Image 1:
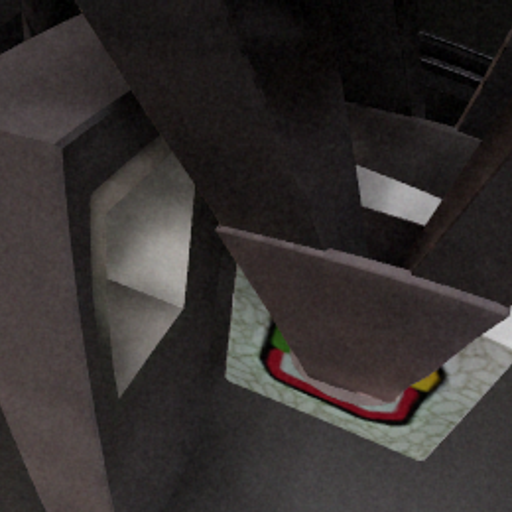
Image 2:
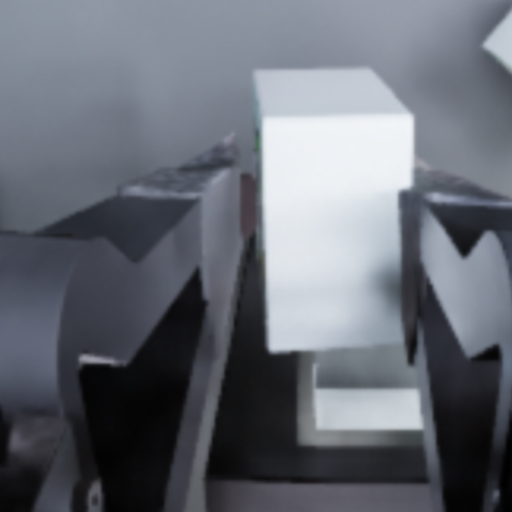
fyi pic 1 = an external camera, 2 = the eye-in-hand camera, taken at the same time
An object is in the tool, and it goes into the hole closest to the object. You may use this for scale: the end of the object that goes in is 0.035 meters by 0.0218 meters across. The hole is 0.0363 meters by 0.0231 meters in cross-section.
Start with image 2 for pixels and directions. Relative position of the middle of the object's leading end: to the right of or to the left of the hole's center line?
Left
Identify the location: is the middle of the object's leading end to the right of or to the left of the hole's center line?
Left
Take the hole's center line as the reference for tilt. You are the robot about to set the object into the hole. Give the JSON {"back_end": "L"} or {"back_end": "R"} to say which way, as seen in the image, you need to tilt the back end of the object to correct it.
{"back_end": "R"}
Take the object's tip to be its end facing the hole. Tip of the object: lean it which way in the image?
Left
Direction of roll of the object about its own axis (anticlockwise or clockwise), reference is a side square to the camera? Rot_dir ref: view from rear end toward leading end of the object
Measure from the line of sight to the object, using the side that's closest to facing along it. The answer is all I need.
Anticlockwise
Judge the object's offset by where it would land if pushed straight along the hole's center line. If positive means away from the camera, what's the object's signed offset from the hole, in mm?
+1.3 mm
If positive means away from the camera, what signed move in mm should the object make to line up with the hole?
-1.3 mm
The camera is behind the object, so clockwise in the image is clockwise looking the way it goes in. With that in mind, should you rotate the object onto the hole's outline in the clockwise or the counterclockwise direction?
Rotate it in the clockwise direction.
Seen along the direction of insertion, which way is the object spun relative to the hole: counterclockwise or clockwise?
It's spun counterclockwise.
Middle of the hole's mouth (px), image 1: [152, 272]
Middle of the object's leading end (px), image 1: [257, 269]
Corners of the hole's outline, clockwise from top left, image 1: [101, 217], [201, 127], [184, 306], [116, 402]
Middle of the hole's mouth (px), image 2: [381, 369]
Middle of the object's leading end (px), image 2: [323, 300]
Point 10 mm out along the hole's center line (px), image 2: [384, 318]
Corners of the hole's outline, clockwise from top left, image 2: [315, 318], [434, 320], [463, 429], [313, 429]
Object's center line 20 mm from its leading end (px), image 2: [323, 188]
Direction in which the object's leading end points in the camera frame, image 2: [-0.01, 0.97, 0.25]
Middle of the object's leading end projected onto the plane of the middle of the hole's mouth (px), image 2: [322, 362]
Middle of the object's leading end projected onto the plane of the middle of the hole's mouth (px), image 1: [186, 241]
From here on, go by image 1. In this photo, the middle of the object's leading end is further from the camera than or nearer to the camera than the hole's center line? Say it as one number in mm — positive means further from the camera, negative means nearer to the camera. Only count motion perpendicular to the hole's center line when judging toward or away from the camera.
8.5
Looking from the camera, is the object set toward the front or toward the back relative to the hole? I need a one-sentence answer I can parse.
It is set toward the back.
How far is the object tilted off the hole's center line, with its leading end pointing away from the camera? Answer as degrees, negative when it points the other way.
-1.3
